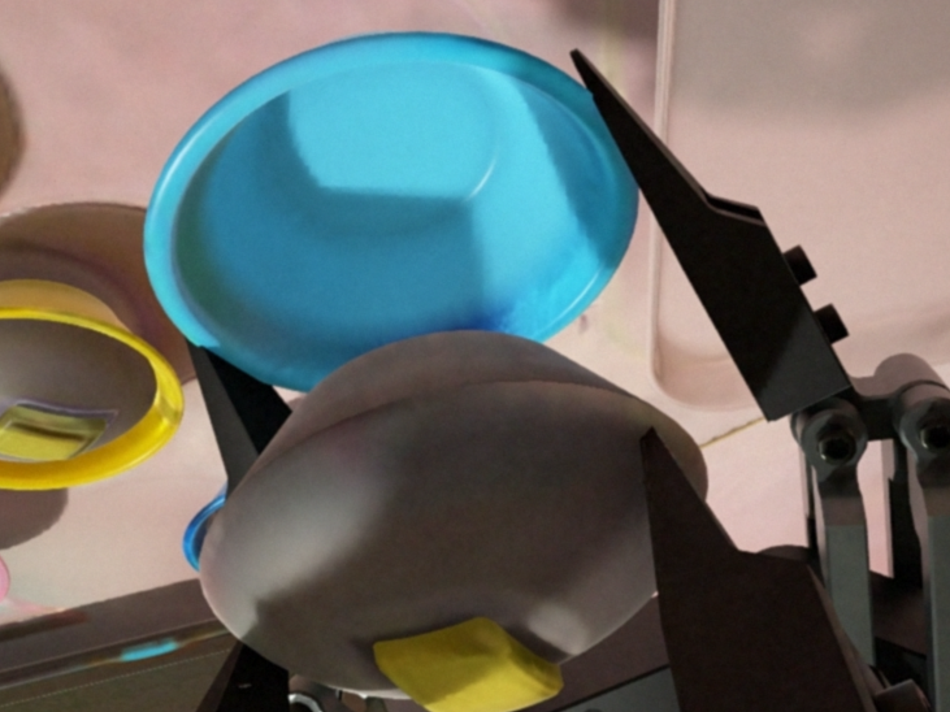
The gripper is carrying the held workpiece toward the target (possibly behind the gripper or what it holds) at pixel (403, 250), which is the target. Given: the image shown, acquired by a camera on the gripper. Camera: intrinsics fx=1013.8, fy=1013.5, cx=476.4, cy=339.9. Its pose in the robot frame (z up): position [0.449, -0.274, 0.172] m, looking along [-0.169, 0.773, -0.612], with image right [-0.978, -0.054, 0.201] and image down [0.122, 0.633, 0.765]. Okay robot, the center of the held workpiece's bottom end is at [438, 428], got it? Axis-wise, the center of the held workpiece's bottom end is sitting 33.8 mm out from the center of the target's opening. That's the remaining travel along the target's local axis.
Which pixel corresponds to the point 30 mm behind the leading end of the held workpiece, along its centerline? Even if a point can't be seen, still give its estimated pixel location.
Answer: [484, 632]
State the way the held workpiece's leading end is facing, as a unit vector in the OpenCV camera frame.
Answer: [-0.20, -0.74, 0.64]
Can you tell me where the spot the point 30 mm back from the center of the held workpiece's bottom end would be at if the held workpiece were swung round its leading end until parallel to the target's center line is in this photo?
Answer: [484, 637]
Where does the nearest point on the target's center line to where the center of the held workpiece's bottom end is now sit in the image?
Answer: [442, 427]
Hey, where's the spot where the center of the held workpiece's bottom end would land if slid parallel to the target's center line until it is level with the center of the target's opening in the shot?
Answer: [400, 251]
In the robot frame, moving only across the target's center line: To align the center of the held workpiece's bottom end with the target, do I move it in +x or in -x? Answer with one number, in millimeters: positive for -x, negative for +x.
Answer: 0.6
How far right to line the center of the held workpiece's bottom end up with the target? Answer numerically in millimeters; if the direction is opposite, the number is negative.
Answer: 0.6
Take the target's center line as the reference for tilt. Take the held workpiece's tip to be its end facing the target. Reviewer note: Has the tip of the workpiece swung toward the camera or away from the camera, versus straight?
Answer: The tip has swung 2° away from the camera.
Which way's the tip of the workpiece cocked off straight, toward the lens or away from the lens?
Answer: Away
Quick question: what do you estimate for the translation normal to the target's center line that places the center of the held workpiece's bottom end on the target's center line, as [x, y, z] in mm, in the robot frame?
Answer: [-0.6, -0.1, 0.0]
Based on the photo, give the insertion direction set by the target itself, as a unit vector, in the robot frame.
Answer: [0.00, 0.00, -1.00]
